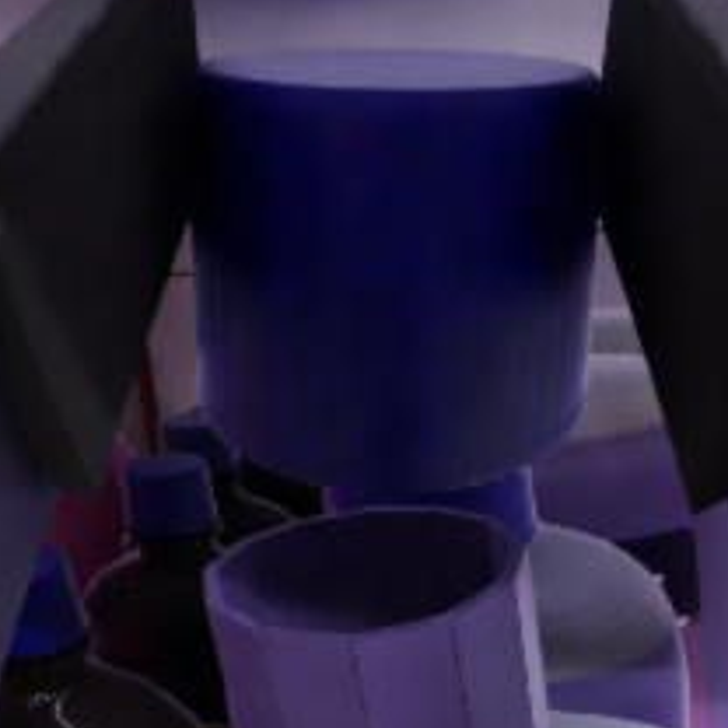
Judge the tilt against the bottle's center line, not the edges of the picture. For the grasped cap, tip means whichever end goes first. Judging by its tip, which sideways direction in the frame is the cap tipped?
Left

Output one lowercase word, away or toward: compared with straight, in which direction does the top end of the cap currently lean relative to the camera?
toward

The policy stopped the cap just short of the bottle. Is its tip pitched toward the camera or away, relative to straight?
Its tip is pitched away from the camera.

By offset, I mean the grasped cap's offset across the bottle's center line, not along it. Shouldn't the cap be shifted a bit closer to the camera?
Yes

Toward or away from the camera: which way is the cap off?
Away from the camera

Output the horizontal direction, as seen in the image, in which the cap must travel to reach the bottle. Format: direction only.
left

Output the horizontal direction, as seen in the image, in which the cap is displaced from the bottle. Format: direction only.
right

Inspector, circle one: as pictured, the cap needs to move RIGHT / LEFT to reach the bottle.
Left
